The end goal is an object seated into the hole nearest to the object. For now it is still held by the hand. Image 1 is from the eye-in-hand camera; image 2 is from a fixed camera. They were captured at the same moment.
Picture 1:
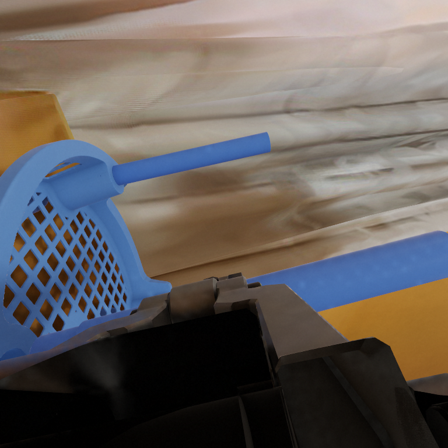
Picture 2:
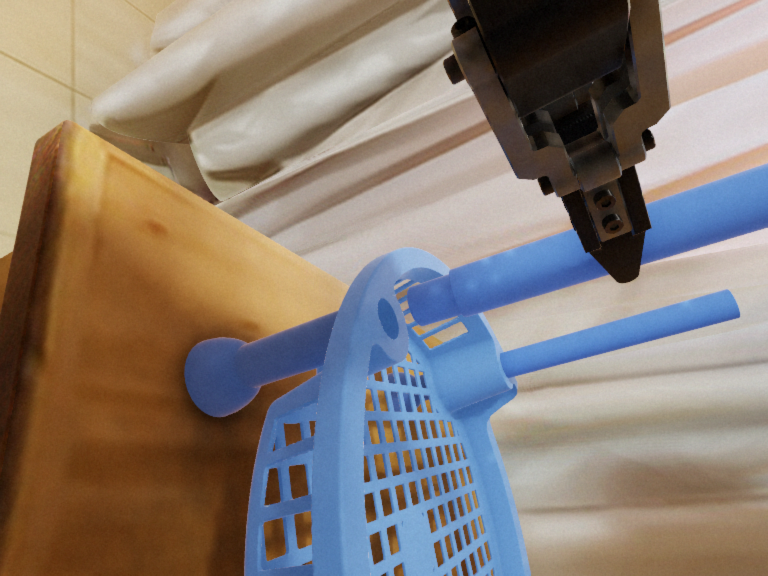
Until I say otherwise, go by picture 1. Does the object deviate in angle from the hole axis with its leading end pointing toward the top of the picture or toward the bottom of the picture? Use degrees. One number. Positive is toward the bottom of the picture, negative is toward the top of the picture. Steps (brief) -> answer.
Leading end at (41, 357)
50 mm back along its center line: (156, 327)
If it were straight, that would be at (155, 332)
The difference has a component of 4.7 px toward the top of the picture
At about 2.45 px/mm, that's 4.7 / 2.45 = 1.9 mm
Its tail end leans asin(1.9 / 50) = 2° that way, so its leading end points toward the bottom of the picture
So: 2
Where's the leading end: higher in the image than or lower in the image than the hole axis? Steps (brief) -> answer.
Leading end at (41, 357), hole at (13, 372)
Gap along the axis ≈ 12.2 mm
Pushed straight in, it lands at (13, 364)
Its miss has a component of 8.1 px toward the top of the picture
Scale that way ≈ 2.57 px/mm
Offset = 8.1 / 2.57 = 3.2 mm
So: higher
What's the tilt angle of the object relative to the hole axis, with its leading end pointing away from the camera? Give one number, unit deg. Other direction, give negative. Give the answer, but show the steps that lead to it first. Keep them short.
Leading end at (41, 357)
50 mm back along its center line: (156, 327)
If it were straight, that would be at (155, 332)
The difference has a component of 1.4 px further from the camera
At about 0.71 px/mm, that's 1.4 / 0.71 = 2.0 mm
Its tail end leans asin(2.0 / 50) = 2° that way, so its leading end points nearer to the camera
So: -2
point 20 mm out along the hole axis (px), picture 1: (59, 361)
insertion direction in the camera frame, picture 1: [-0.98, 0.22, 0.00]
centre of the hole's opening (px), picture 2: (388, 318)
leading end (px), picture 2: (414, 307)
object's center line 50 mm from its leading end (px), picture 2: (528, 271)
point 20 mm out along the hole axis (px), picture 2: (429, 304)
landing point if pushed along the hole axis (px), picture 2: (390, 315)
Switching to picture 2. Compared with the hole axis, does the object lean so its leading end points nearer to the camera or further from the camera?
nearer
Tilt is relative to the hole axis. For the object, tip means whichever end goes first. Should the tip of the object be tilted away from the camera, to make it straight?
Yes
